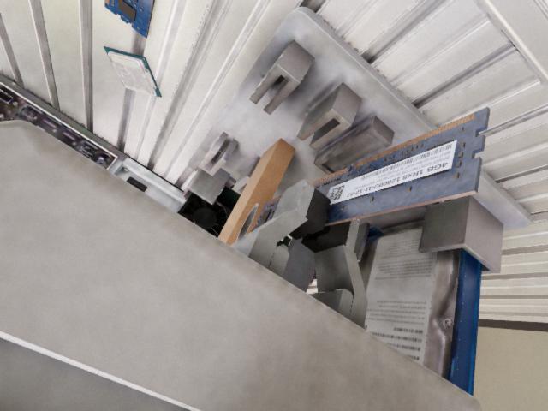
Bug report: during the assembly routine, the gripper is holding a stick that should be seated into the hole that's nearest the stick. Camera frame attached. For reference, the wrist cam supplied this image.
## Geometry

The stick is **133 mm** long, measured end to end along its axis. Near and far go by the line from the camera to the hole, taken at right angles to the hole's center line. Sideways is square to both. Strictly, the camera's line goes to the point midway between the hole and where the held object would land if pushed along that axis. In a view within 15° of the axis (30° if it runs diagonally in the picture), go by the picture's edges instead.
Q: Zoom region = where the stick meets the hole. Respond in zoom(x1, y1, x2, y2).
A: zoom(200, 110, 370, 280)
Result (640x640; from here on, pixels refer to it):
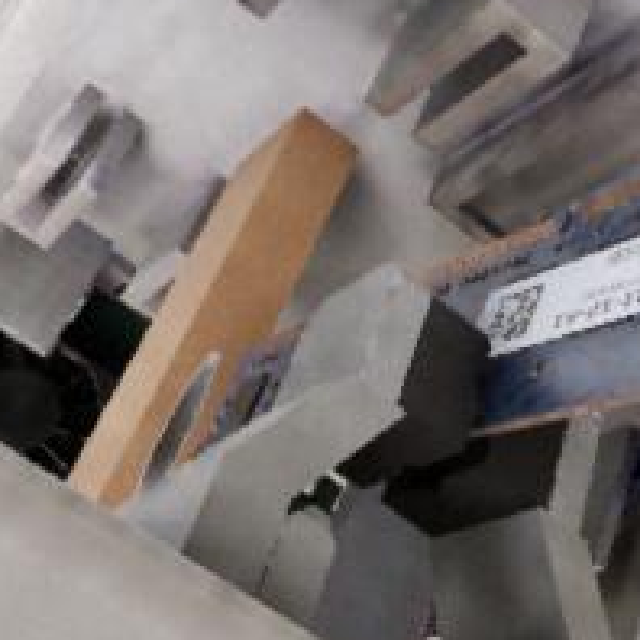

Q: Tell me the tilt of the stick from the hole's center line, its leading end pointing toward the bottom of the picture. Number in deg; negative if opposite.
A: -3.7

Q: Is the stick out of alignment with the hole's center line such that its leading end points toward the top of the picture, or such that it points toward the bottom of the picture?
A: up

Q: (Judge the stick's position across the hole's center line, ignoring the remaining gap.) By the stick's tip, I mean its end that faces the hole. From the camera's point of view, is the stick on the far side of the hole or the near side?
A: The far side

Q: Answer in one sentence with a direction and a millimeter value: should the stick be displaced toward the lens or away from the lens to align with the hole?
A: It should be displaced 1.7 mm toward the lens.

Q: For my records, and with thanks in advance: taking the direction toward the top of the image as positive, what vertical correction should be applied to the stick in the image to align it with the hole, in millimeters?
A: +1.3 mm

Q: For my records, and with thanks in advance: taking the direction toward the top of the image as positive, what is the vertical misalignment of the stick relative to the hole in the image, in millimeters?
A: -1.3 mm

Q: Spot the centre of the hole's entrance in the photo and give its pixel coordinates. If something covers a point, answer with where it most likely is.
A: [175, 432]

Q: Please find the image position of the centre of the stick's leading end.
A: [213, 422]

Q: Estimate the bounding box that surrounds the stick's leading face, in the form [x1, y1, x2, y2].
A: [170, 347, 253, 501]

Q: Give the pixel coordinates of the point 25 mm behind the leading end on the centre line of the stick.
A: [289, 397]

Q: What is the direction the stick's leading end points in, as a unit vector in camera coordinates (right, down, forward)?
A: [-0.50, 0.19, 0.85]

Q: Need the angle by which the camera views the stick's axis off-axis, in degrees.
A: 28.1

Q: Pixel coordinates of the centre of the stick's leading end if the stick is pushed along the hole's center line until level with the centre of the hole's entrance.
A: [187, 434]

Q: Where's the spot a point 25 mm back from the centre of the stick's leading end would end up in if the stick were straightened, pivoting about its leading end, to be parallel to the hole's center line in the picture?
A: [286, 386]

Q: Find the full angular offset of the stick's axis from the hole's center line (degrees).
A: 3.7
